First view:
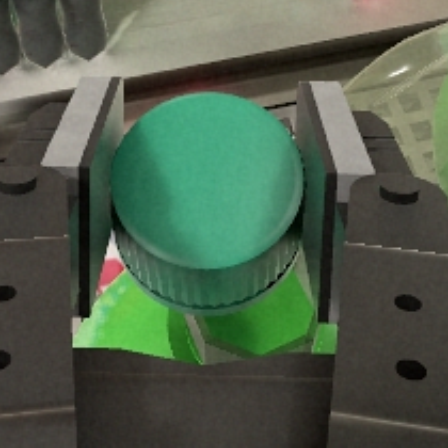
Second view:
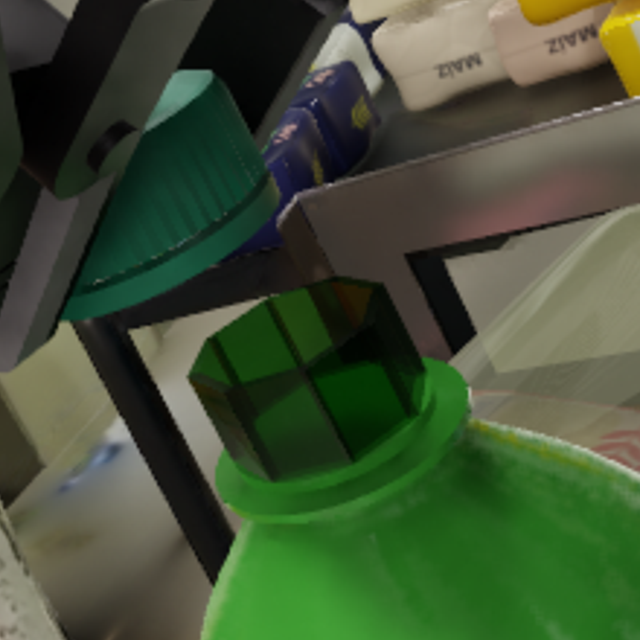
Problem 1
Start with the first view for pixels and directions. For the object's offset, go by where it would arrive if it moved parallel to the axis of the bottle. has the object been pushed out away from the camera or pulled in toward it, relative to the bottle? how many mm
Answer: pushed out away from the camera, 3.5 mm

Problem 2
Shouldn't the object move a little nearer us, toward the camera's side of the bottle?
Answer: Yes

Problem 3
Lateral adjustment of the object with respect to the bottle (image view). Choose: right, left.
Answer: Right
